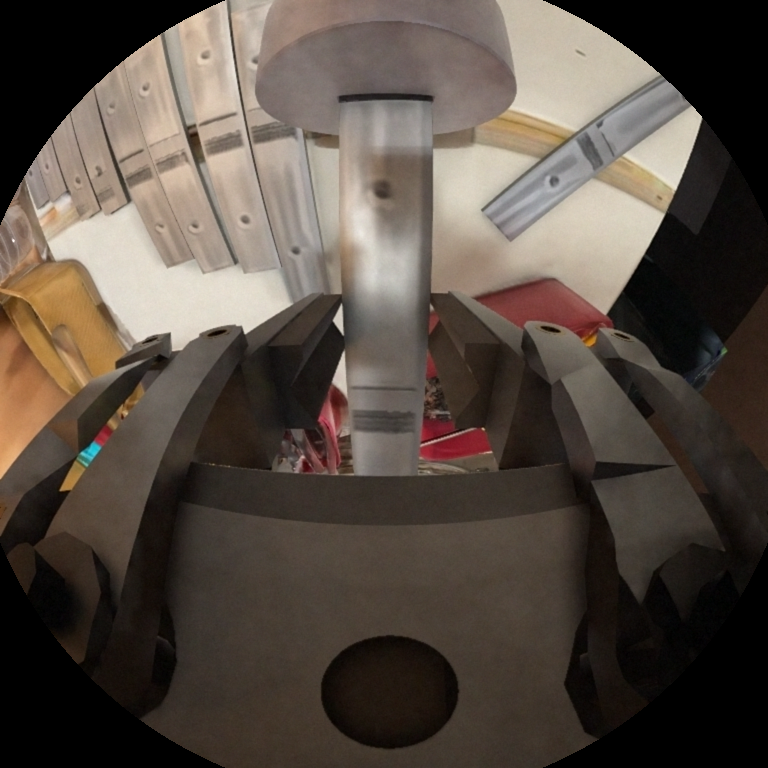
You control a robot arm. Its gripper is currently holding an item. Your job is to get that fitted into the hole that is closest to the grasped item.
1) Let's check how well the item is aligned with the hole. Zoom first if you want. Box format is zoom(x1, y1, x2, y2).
zoom(150, 30, 590, 470)
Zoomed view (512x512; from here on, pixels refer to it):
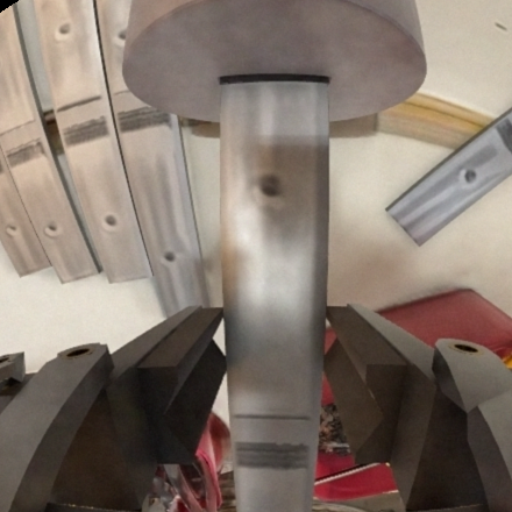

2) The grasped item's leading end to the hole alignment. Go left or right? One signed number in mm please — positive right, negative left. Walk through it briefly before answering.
Leading end at (274, 85), hole at (274, 78)
Gap along the axis ≈ 1.4 mm
Pushed straight in, it lands at (274, 81)
Its miss has a component of 0.3 px left
Scale that way ≈ 3.26 px/mm
Offset = 0.3 / 3.26 = 0.1 mm
Answer: +0.1

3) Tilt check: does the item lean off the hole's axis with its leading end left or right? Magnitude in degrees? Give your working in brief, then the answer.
Leading end at (274, 85)
50 mm back along its center line: (274, 225)
If it were straight, that would be at (276, 225)
The difference has a component of 1.5 px left
At about 3.28 px/mm, that's 1.5 / 3.28 = 0.5 mm
Its back end leans asin(0.5 / 50) = 1° that way, so its leading end points right
Answer: Right, 1°

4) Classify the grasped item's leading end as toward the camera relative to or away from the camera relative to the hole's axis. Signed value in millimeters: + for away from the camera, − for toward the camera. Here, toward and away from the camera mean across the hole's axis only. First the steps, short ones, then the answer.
Leading end at (274, 85), hole at (274, 78)
Gap along the axis ≈ 1.4 mm
Pushed straight in, it lands at (274, 81)
Its miss has a component of 3.7 px away from the camera
Scale that way ≈ 1.37 px/mm
Offset = 3.7 / 1.37 = 2.7 mm
Answer: +2.7

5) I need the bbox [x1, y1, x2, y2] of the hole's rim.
[216, 76, 332, 85]
